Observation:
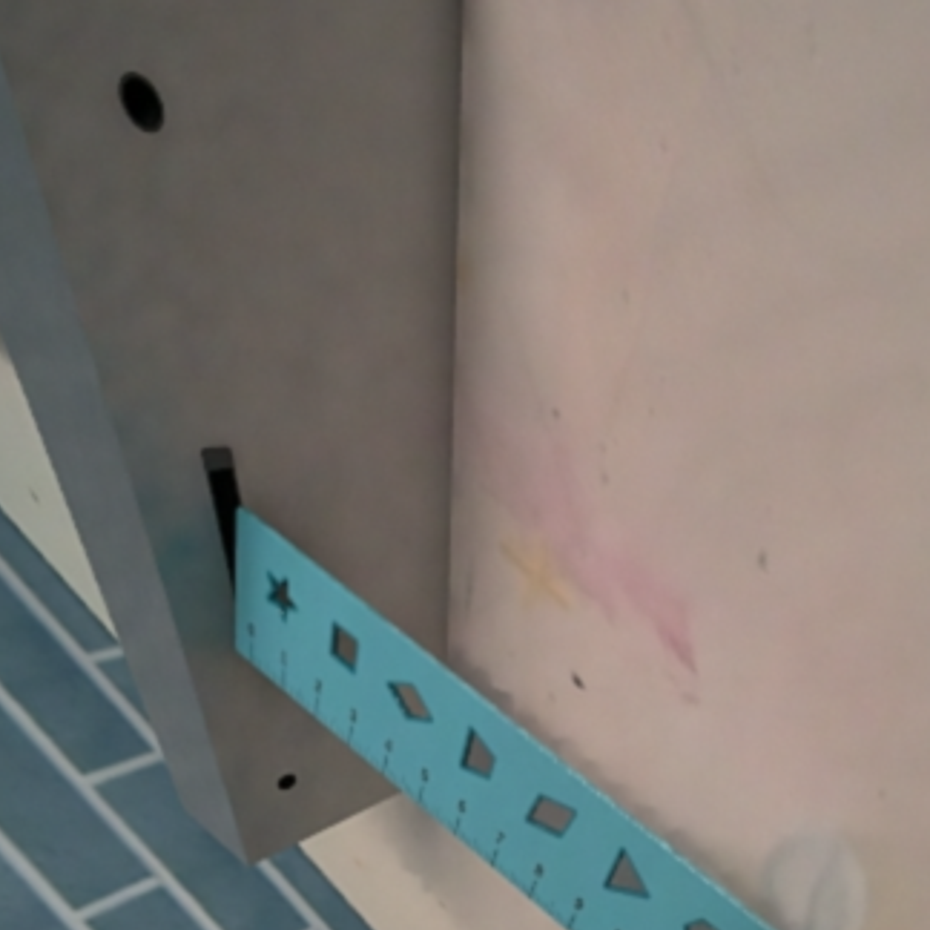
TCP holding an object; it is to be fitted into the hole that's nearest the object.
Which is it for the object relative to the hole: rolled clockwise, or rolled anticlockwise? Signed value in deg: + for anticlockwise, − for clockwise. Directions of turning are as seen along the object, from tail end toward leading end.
-12
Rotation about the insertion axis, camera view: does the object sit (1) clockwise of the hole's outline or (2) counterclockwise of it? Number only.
1
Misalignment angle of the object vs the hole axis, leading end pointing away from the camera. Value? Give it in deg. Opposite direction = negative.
-1
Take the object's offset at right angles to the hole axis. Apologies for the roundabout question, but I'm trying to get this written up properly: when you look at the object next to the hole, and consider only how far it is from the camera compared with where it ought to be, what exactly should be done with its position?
Move it closer to the camera
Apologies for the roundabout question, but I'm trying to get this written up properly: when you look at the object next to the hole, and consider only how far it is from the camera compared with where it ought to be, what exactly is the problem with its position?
It's too far from the camera
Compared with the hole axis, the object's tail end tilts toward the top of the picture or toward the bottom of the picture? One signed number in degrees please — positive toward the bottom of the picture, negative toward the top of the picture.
1
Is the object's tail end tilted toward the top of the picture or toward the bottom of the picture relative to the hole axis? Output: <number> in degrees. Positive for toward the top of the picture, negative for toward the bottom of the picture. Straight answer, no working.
-1
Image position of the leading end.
(239, 582)
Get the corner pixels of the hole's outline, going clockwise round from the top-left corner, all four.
(207, 470), (232, 467), (264, 628), (244, 634)
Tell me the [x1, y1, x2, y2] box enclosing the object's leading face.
[234, 505, 244, 649]
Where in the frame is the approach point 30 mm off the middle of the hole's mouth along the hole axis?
(343, 639)
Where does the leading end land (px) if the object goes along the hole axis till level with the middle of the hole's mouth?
(234, 578)
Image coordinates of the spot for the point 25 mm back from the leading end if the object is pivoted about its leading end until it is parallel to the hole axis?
(324, 650)
